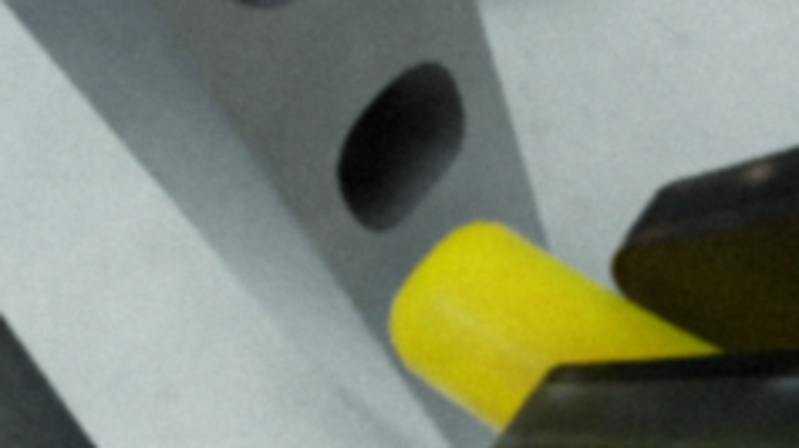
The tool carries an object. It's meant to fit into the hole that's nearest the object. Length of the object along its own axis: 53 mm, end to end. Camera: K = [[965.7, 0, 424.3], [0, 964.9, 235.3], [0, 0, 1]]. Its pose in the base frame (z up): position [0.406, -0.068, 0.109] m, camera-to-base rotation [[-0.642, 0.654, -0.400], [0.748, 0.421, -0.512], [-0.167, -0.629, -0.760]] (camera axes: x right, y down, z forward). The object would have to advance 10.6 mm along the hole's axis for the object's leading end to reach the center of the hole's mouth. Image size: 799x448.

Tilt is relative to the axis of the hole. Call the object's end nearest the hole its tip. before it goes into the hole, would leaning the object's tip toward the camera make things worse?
yes

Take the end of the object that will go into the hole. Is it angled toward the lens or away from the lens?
Toward the lens

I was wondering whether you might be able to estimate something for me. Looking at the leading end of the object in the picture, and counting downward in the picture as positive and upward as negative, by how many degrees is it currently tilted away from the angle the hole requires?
-2°

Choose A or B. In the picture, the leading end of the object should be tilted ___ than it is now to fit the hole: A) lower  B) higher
A

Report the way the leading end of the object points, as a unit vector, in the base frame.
[0.04, -0.99, 0.17]

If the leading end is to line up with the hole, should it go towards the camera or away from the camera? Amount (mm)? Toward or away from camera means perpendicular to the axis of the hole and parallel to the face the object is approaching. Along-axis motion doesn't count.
4.7 mm away

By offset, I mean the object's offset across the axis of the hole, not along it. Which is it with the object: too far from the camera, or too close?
Too close to the camera, 4.7 mm.

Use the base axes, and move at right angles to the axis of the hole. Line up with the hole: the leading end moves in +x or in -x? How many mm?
9.4 mm -x

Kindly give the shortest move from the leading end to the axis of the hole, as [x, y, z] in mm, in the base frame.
[-9.4, 0.0, -0.2]

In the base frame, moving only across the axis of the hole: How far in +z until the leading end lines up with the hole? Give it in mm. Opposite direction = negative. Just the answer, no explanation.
-0.2

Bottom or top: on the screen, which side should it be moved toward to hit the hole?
top

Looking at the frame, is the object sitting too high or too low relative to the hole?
Too low
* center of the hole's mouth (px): (405, 150)
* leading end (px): (428, 280)
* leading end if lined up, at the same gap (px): (504, 201)
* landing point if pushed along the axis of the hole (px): (329, 221)
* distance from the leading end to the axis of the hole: 9.4 mm
